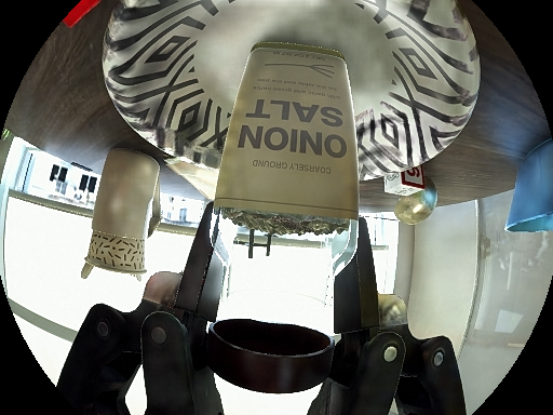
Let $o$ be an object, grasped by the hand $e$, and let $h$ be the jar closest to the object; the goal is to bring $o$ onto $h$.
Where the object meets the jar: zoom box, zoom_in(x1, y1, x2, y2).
zoom_in(180, 165, 430, 415)
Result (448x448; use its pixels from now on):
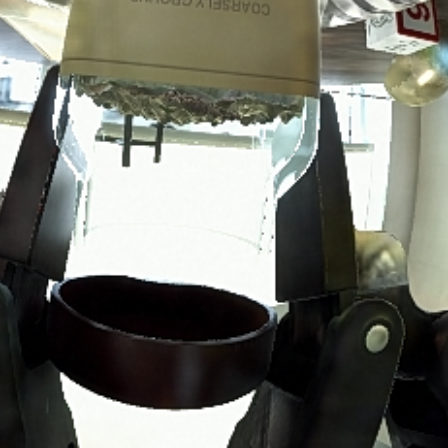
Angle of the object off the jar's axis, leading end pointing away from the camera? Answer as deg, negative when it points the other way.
10
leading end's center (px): (164, 301)
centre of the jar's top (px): (171, 246)
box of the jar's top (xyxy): [72, 222, 270, 283]
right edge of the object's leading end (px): (274, 308)
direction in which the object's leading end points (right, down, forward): [0.13, -0.93, 0.34]
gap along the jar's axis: 11.1 mm
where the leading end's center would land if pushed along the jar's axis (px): (170, 250)
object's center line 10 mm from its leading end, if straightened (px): (160, 341)
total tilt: 10°
